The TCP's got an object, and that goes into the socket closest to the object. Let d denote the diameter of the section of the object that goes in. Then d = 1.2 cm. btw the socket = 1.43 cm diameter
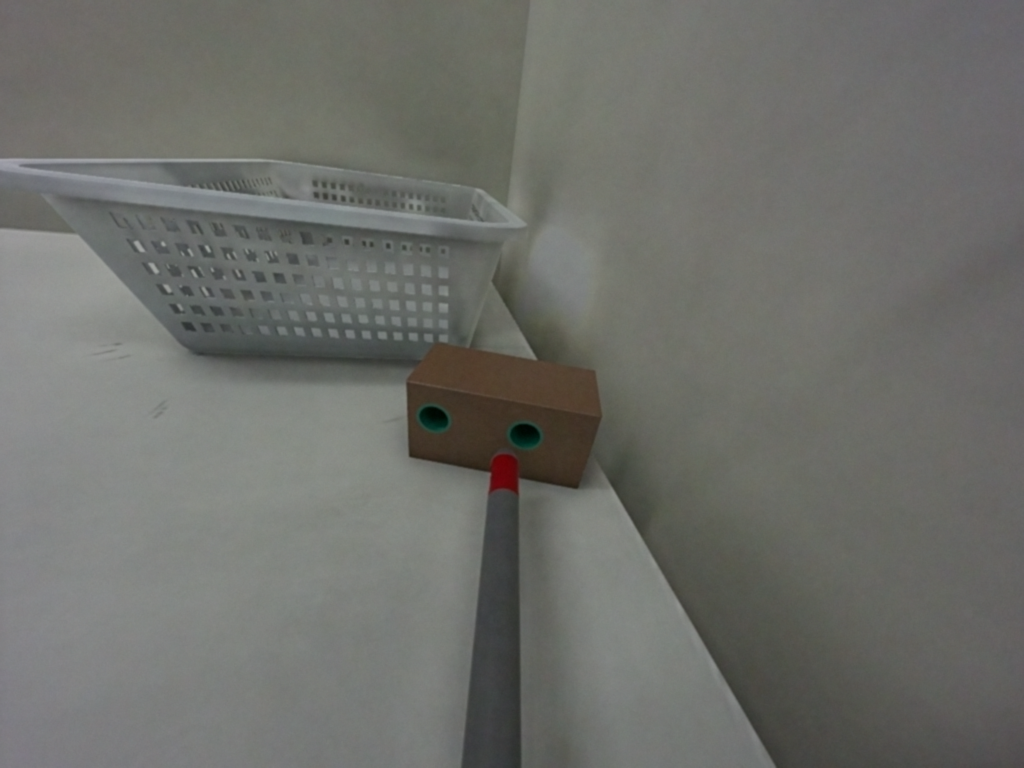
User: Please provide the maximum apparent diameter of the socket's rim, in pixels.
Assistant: 30 px

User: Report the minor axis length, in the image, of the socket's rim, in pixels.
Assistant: 24 px

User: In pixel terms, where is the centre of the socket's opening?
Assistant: [524, 435]

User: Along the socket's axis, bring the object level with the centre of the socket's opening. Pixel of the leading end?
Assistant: [509, 433]

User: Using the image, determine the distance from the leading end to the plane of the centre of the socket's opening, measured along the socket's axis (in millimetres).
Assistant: 14 mm

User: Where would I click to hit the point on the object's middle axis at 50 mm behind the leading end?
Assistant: [500, 556]

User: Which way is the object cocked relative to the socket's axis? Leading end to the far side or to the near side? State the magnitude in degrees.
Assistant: Far side, 4.3 degrees

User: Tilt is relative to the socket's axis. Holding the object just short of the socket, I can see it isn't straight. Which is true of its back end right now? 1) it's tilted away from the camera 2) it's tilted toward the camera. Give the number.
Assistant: 2

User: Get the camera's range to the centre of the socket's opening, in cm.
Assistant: 16.7 cm

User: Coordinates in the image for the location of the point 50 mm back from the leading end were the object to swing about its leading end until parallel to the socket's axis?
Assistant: [482, 561]

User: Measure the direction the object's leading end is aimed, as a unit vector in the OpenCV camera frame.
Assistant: [0.01, -0.46, 0.89]

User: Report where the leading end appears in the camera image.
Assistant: [505, 454]

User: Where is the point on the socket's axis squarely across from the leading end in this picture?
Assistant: [521, 456]

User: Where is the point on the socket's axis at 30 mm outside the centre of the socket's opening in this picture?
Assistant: [517, 483]

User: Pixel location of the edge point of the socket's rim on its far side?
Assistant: [522, 447]

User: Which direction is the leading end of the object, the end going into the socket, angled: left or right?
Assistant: left

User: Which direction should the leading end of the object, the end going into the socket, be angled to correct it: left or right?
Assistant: right
